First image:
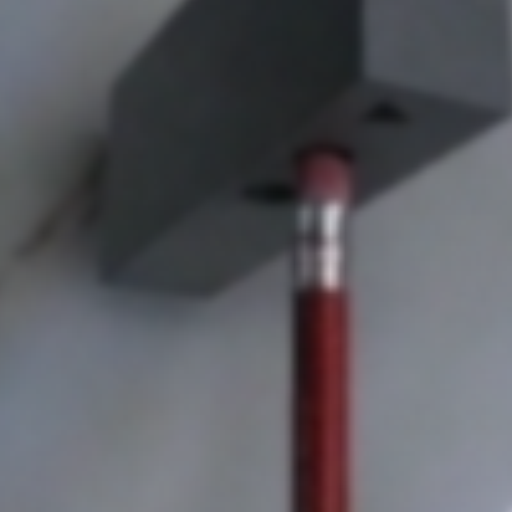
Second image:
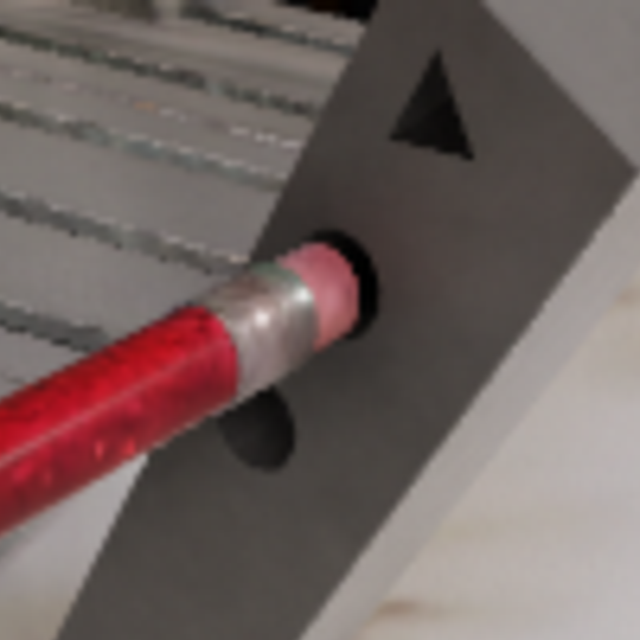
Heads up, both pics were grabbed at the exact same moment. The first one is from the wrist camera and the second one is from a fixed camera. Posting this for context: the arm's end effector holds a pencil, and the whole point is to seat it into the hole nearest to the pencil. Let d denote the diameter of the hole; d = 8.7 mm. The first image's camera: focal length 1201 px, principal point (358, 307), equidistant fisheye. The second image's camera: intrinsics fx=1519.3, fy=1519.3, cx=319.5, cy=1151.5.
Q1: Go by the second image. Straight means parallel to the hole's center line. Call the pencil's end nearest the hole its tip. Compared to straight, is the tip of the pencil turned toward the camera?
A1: No
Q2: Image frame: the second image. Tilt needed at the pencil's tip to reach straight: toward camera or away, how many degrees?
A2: Toward, 2°
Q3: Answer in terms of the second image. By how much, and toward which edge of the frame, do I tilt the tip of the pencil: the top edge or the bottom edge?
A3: 3° toward the top edge
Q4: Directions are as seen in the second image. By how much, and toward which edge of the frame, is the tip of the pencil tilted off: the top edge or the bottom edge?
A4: 3° toward the bottom edge
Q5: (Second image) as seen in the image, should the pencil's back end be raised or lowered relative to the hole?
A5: it should be lowered.
